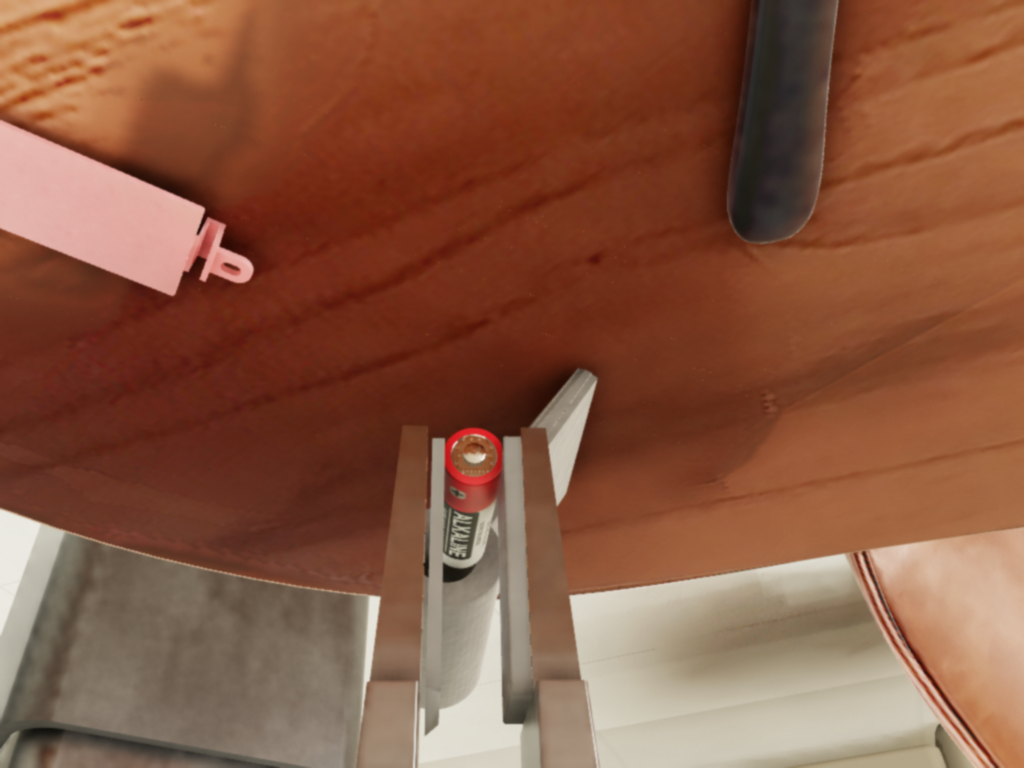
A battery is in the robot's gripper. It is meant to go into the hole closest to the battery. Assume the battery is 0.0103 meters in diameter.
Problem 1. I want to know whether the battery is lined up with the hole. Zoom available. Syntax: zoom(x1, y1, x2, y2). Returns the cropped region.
zoom(360, 410, 580, 630)
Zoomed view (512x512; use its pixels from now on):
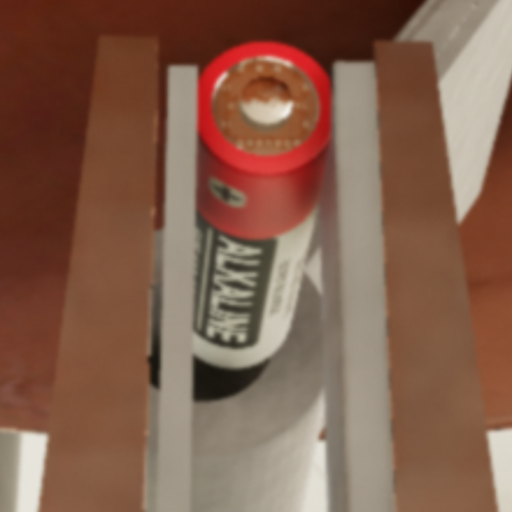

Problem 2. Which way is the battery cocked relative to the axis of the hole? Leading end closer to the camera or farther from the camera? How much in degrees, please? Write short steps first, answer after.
Leading end at (232, 313)
30 mm back along its center line: (253, 180)
If it were straight, that would be at (260, 105)
The difference has a component of 69.3 px closer to the camera
At about 10.56 px/mm, that's 69.3 / 10.56 = 6.6 mm
Its tail end leans asin(6.6 / 30) = 13° that way, so its leading end points farther from the camera
Answer: farther, 13 degrees

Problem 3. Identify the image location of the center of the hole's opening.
(200, 336)

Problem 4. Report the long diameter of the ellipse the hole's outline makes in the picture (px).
147 px

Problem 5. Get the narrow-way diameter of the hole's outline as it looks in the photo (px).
127 px

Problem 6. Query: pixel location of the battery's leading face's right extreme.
(291, 320)

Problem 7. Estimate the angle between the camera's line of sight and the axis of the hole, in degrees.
31 degrees

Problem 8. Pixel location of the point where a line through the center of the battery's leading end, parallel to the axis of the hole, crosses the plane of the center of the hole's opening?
(229, 337)

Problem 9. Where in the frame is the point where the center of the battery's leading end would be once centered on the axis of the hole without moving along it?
(203, 312)

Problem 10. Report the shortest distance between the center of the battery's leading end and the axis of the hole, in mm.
2.6 mm
